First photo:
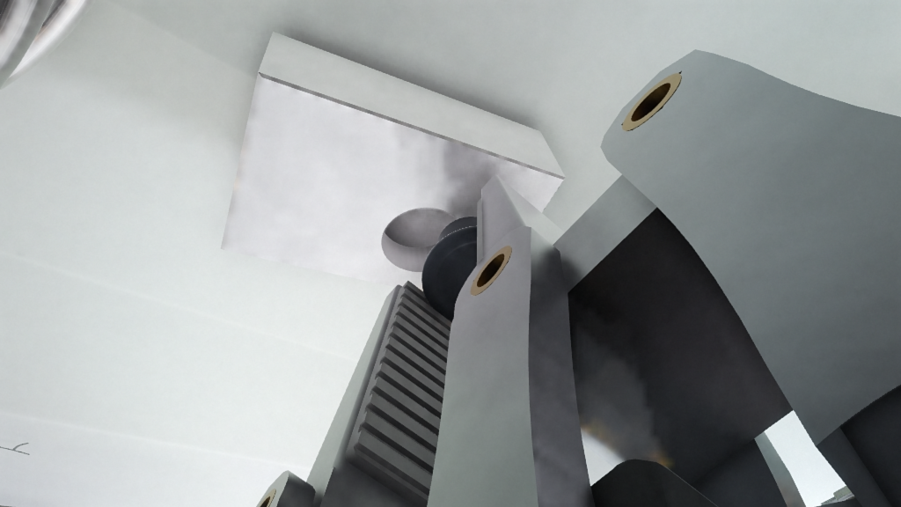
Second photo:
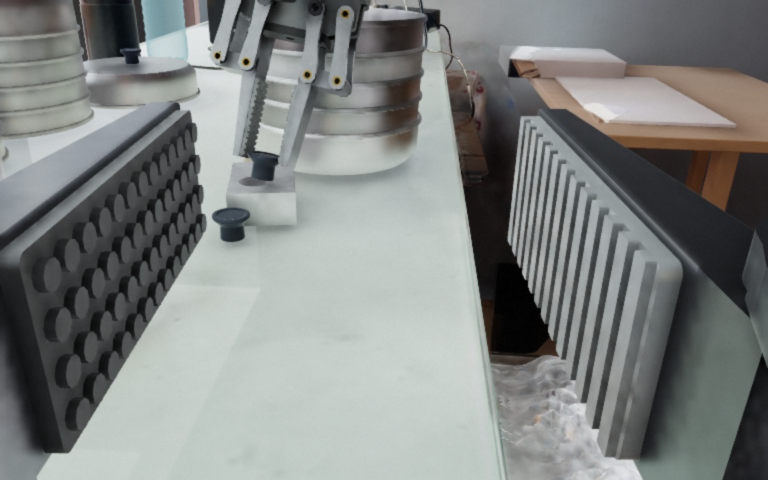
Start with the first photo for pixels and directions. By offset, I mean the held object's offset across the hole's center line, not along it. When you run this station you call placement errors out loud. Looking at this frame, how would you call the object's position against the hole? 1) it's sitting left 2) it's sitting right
2
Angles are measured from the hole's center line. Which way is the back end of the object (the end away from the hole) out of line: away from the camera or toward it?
Toward it
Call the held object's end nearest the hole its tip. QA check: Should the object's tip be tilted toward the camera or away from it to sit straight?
The tip should be tilted 14° toward the camera.
